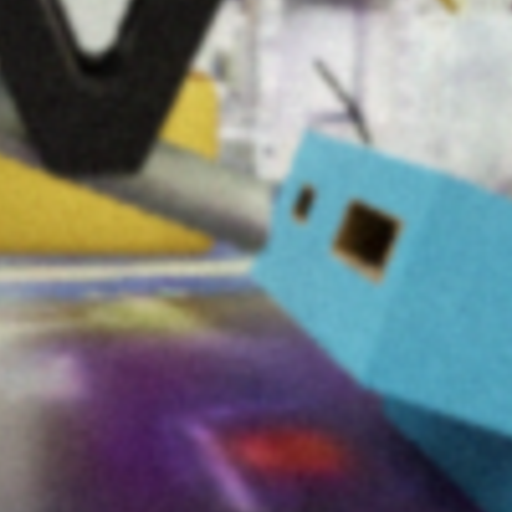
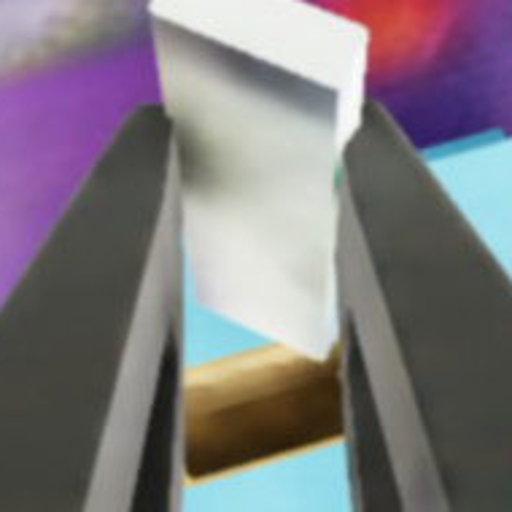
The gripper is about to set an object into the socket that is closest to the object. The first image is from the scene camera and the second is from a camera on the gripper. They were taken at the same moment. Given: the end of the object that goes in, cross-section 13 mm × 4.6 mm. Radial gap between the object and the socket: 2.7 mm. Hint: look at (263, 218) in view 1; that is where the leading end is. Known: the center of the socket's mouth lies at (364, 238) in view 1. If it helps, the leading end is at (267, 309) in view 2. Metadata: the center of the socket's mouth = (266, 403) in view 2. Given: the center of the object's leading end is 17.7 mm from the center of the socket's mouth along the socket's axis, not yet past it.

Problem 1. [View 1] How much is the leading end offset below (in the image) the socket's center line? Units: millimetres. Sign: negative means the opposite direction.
+2.9
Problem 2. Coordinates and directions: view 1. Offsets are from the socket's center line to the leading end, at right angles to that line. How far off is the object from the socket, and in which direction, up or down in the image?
2.9 mm down
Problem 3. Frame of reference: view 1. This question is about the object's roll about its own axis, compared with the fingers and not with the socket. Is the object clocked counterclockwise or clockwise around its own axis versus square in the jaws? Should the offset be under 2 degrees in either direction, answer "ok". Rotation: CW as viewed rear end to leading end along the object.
clockwise
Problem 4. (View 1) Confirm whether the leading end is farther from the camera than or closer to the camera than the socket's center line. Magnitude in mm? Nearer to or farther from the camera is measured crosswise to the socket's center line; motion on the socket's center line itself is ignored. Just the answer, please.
1.8 mm farther
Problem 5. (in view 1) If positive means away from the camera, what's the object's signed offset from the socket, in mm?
+1.8 mm
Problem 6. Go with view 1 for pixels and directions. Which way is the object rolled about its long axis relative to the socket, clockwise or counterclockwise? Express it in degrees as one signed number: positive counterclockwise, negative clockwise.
-40.9
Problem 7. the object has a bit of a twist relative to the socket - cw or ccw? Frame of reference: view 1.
cw
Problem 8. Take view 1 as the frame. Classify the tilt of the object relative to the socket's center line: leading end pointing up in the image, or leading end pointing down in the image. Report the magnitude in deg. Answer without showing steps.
1.1 degrees down
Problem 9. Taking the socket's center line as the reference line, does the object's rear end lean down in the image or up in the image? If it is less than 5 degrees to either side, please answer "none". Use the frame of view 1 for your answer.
none
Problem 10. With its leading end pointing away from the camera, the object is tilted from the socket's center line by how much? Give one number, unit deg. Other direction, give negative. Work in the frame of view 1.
-0.6
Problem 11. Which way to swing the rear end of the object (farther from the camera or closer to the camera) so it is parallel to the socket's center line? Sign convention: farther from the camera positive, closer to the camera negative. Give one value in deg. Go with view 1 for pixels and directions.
-0.6
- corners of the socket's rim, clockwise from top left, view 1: (352, 200), (400, 222), (377, 281), (332, 251)
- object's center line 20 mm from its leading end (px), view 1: (156, 175)
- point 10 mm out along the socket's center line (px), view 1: (313, 218)
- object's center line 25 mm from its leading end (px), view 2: (265, 204)
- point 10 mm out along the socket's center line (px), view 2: (263, 372)
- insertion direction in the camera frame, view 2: [0.04, 0.57, 0.82]
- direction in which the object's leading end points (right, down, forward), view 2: [0.02, 0.56, 0.83]
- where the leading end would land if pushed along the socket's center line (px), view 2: (272, 369)
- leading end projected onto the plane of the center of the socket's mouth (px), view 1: (354, 252)
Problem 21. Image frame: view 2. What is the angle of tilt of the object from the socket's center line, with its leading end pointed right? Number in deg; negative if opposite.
-0.8
